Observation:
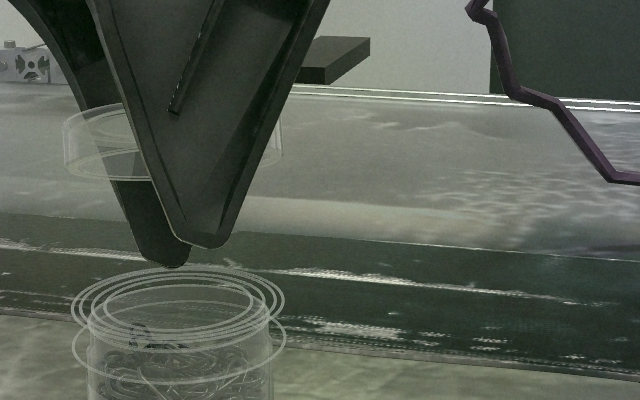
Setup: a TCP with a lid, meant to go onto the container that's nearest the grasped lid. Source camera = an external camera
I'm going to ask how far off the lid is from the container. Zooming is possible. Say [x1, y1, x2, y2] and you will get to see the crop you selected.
[0, 40, 360, 400]
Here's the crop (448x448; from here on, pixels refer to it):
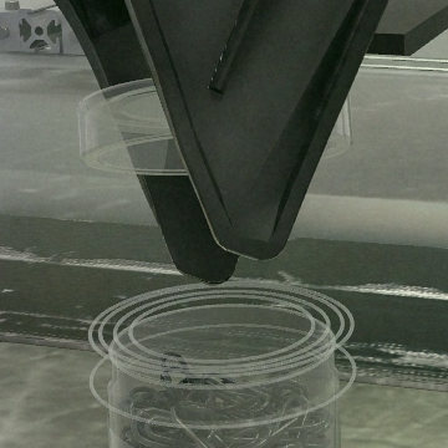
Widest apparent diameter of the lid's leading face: 274 px
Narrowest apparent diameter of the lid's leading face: 43 px
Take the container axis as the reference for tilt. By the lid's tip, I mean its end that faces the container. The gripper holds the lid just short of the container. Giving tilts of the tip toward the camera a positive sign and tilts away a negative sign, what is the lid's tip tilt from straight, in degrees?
+23°
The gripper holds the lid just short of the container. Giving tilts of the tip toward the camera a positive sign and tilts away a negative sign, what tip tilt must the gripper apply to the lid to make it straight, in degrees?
-23°
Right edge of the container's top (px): (331, 318)
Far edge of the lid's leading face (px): (220, 174)
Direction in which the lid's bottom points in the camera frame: [0.08, 0.99, -0.12]
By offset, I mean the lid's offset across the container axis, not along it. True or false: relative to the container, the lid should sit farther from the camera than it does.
True
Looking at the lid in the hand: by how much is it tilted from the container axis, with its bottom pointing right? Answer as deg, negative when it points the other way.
2
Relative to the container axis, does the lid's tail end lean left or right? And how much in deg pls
2° left
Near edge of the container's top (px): (223, 364)
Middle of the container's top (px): (222, 323)
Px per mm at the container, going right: 4.5
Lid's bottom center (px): (218, 154)
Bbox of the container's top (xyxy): [113, 288, 329, 364]
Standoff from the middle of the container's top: 39.6 mm
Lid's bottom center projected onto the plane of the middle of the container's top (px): (224, 326)
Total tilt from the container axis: 23°
